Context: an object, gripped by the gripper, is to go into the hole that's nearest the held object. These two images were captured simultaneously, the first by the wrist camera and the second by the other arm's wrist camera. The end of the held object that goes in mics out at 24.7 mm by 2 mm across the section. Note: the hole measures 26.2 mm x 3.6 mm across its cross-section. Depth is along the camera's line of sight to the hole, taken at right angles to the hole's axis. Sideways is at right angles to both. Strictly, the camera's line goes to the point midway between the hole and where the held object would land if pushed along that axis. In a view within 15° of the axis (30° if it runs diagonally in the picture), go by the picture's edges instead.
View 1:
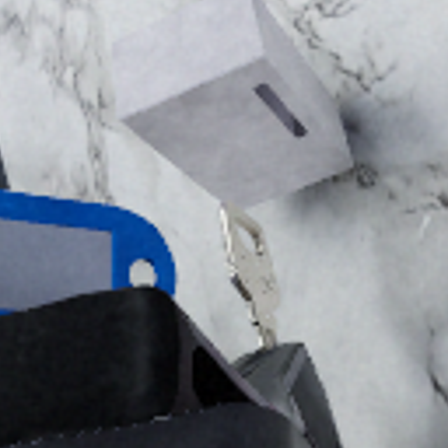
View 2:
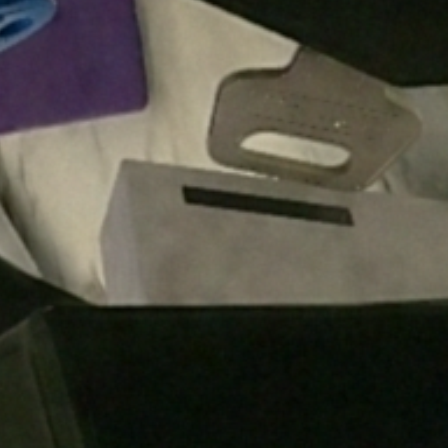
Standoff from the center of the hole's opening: 24.9 mm
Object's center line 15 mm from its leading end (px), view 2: (317, 110)
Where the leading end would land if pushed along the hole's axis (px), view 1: (222, 119)
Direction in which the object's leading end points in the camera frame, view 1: [-0.20, -0.82, 0.53]
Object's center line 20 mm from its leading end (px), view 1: (259, 299)
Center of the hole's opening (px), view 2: (266, 205)

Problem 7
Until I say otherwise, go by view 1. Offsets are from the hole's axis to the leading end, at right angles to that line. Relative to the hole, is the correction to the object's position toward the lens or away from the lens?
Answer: Away from the lens

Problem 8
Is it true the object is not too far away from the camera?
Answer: Yes
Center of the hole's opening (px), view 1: (282, 112)

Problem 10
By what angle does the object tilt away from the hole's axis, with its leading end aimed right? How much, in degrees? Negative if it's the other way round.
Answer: -1
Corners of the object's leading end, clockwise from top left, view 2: (204, 152), (356, 184), (359, 197), (206, 164)

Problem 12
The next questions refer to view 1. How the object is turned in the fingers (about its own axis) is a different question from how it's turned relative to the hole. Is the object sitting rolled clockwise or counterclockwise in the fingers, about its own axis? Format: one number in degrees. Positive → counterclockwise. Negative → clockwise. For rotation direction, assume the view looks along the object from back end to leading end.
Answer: 1
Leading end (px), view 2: (280, 174)
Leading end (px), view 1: (240, 212)
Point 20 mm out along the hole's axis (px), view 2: (298, 129)

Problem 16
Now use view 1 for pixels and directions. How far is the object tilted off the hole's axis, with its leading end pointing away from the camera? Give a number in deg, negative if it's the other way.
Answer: -4

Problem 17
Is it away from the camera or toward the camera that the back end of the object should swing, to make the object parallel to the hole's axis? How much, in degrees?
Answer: 4° toward

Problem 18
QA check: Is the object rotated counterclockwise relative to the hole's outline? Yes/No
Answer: No

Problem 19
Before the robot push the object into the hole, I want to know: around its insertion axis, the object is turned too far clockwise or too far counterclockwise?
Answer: Too far clockwise
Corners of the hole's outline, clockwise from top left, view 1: (251, 88), (265, 82), (309, 133), (296, 138)
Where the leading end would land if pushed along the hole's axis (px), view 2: (240, 271)
